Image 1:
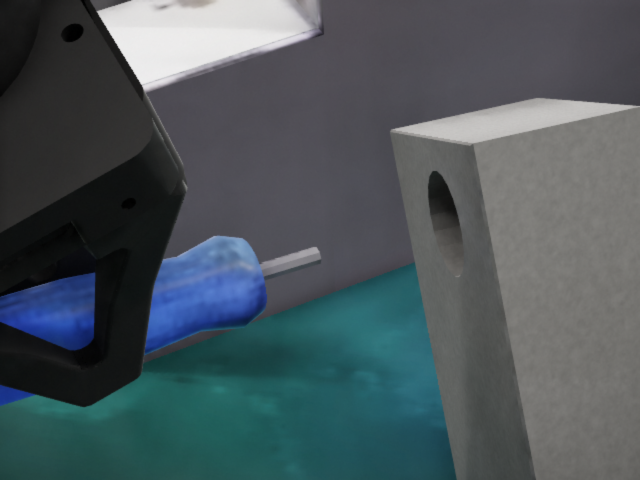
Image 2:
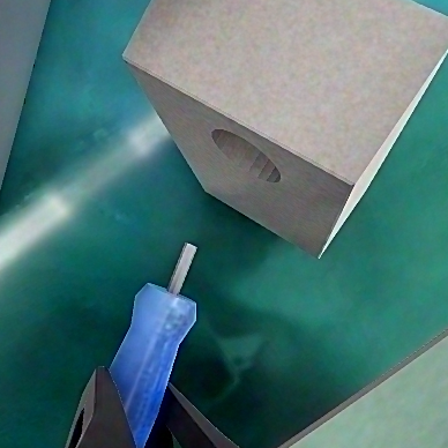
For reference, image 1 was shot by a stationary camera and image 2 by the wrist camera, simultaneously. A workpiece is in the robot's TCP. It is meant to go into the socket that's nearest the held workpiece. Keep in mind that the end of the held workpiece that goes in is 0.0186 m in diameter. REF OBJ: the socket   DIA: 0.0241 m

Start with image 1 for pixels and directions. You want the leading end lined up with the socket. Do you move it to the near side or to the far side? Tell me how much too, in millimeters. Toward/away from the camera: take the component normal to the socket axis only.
0.4 mm to the near side
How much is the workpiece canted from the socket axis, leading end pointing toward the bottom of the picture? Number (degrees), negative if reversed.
-4
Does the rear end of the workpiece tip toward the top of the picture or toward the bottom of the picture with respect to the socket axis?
down
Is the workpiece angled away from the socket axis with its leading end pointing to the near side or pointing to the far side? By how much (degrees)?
9° to the far side
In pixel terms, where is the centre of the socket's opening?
[445, 223]
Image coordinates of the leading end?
[317, 255]
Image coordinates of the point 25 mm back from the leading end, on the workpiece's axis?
[212, 287]
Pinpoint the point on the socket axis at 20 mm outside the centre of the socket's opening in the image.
[359, 243]
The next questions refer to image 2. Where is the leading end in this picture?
[191, 245]
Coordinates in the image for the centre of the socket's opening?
[245, 157]
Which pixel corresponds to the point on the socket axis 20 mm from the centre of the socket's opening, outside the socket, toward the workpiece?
[208, 217]
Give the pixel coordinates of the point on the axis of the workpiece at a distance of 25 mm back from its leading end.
[161, 319]
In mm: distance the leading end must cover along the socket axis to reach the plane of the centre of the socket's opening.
29.6 mm
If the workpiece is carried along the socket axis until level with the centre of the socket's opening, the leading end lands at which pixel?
[245, 157]
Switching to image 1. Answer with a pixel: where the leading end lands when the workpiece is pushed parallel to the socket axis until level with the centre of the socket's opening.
[445, 225]
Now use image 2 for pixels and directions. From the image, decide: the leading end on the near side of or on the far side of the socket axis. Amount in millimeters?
0.6 mm to the far side
